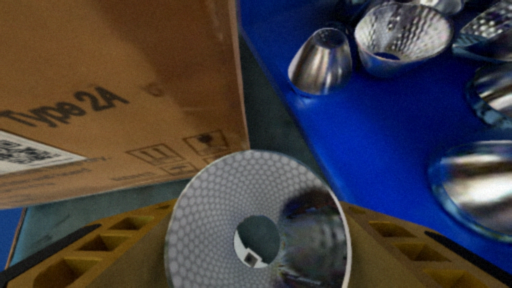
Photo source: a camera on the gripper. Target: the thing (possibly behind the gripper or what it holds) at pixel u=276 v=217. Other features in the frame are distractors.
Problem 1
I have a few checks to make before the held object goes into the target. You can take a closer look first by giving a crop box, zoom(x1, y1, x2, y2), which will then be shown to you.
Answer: zoom(140, 98, 330, 288)
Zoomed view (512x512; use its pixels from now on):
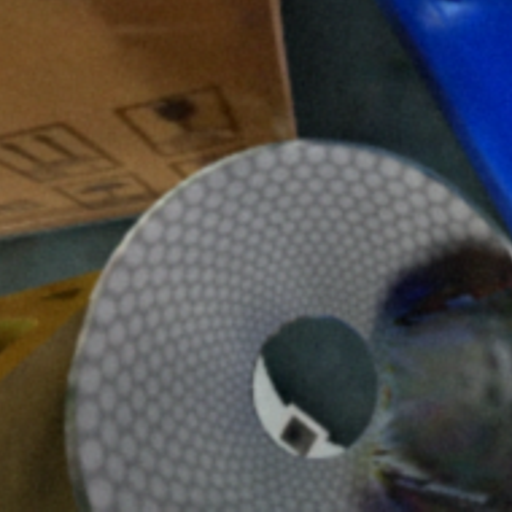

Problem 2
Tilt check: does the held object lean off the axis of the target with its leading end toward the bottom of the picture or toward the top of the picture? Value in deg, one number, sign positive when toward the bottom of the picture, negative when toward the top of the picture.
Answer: 10

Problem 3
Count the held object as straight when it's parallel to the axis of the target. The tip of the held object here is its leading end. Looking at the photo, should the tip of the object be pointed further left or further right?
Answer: It should be pointed further right.

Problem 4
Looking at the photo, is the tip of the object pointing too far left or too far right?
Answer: It's pointing too far left.

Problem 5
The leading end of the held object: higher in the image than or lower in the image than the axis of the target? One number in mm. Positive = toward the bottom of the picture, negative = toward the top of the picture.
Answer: 15.2

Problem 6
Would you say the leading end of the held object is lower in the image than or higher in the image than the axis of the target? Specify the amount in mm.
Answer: 15.2 mm lower
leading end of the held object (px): (315, 382)
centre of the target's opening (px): (367, 321)
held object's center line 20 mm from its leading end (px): (316, 367)
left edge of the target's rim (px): (253, 322)
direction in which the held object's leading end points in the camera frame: [0.00, 0.58, 0.82]

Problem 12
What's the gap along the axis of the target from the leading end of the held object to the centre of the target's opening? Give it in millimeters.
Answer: Can't tell exactly when looking along the axis: about 28 to 45 mm. A side view would settle it.
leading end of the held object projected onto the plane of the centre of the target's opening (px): (323, 375)
